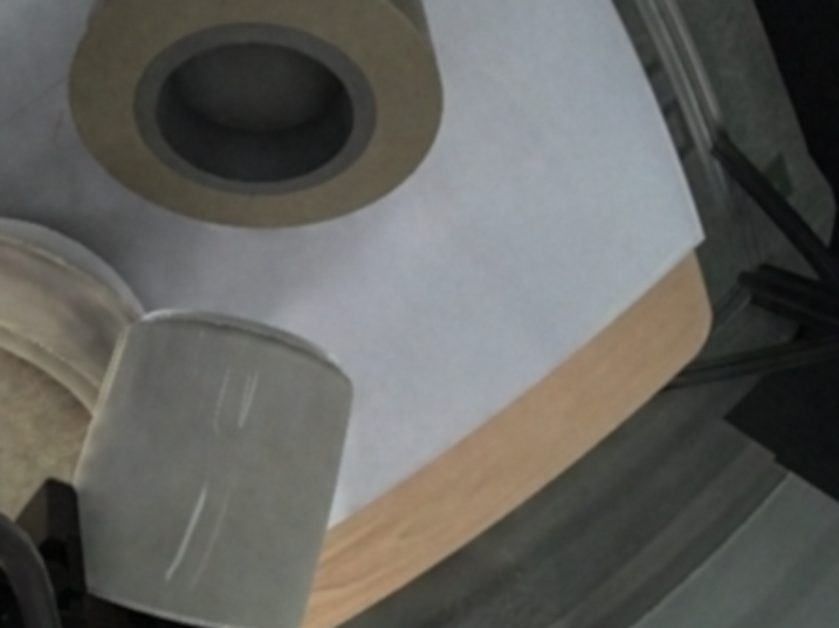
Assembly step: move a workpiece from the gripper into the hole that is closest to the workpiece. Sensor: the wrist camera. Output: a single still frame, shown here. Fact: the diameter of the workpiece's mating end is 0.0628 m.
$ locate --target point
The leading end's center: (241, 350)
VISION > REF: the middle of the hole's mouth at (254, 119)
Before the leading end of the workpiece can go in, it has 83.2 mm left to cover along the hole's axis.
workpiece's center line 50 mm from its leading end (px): (191, 537)
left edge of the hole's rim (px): (155, 115)
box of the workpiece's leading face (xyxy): [140, 308, 344, 384]
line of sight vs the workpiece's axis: 75°
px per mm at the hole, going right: 3.0
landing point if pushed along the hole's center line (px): (254, 120)
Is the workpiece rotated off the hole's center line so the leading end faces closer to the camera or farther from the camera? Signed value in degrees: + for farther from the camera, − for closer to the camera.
-10
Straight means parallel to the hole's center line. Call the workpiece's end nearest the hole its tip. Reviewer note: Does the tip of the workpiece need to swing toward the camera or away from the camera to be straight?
The tip needs to swing 10° away from the camera.
